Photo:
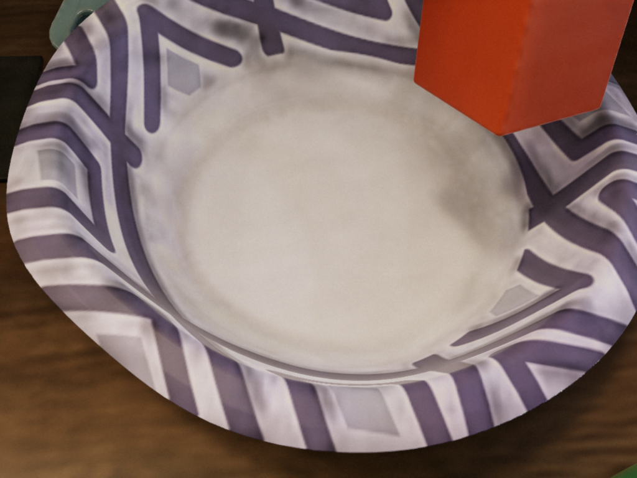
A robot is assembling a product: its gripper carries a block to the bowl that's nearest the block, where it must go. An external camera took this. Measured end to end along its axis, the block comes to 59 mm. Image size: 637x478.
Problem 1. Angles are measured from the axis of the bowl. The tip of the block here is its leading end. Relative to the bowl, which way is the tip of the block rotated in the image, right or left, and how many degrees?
Right, 6.9 degrees

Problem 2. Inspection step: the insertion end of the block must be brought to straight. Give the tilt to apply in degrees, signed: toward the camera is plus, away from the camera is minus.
-18.8°

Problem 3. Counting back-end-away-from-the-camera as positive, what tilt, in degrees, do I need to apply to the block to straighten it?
-18.8 degrees

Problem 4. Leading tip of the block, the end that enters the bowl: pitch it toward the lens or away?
Away

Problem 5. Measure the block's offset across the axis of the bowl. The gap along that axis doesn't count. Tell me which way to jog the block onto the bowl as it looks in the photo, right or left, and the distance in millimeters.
Left, 33 millimeters
